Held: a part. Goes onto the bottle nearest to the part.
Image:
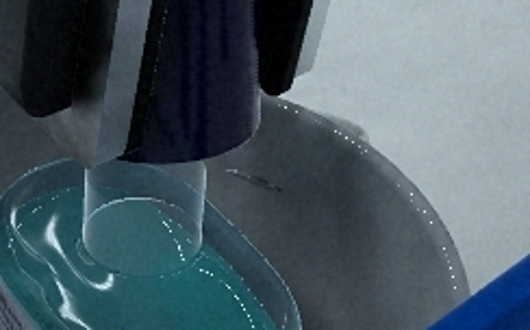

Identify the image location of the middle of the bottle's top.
[145, 234]
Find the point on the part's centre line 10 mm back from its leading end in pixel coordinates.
[164, 45]
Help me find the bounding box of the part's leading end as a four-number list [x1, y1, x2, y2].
[75, 84, 260, 166]
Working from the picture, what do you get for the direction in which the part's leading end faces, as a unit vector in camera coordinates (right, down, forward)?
[0.03, 0.96, 0.29]
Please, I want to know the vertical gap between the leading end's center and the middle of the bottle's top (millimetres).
17.1 mm
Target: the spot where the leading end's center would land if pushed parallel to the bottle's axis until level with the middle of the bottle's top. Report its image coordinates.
[161, 235]
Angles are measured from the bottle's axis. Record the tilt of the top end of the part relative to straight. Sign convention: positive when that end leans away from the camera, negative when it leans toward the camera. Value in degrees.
7°
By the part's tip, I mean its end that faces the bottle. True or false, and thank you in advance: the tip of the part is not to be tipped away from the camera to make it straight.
False
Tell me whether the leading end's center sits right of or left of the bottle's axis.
Right
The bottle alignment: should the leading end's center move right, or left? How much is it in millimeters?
Left, 2.0 mm
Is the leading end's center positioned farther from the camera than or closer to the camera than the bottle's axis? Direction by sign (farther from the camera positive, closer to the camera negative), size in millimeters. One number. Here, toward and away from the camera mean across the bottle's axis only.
-0.1
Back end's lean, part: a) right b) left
b
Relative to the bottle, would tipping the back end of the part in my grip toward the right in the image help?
Yes
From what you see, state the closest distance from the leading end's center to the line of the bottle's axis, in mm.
2.0 mm
